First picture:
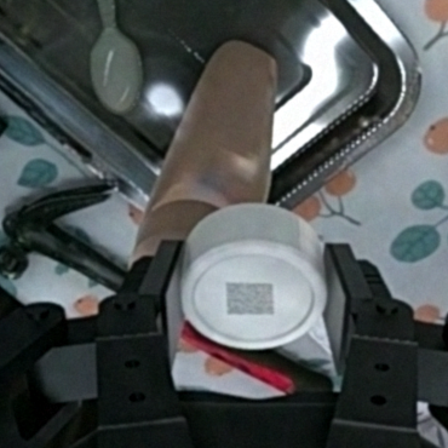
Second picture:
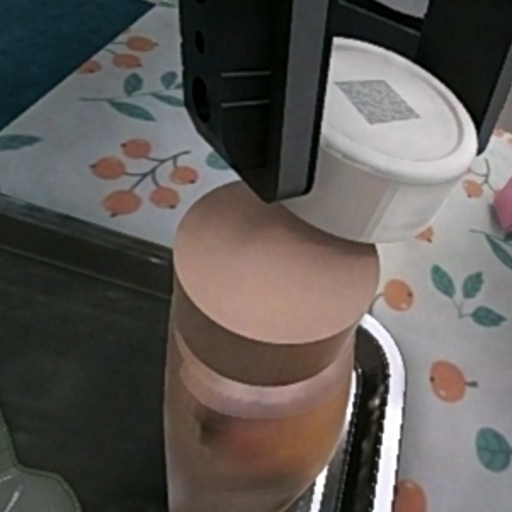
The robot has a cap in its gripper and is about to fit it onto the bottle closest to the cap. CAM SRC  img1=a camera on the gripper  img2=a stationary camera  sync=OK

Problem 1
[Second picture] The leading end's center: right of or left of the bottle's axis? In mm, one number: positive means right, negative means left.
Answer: 7.2
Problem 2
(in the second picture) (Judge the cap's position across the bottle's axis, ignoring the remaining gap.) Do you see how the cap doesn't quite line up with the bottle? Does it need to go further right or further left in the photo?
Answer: It needs to go further left.
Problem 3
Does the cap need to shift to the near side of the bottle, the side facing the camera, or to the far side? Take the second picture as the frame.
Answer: near
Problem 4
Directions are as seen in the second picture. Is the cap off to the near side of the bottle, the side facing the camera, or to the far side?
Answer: far
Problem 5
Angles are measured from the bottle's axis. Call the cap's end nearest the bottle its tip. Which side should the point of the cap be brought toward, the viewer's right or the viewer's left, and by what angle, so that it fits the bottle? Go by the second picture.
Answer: The viewer's right, 3°
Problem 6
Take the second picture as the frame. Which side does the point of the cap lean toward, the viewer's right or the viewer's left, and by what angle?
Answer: The viewer's left, 3°
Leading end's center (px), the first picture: x=253, y=260
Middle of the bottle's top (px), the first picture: x=184, y=278
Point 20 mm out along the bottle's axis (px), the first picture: x=174, y=323
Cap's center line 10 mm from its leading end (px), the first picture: x=253, y=282
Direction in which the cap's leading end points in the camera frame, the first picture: [-0.04, -0.58, 0.81]
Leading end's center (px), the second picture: x=351, y=167
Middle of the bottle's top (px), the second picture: x=284, y=249
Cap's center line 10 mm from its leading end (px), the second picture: x=368, y=130
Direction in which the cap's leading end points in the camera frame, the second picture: [-0.37, 0.62, 0.70]
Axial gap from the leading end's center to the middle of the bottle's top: 3.6 mm
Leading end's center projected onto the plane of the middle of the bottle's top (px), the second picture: x=347, y=179
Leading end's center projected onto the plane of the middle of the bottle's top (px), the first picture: x=253, y=252
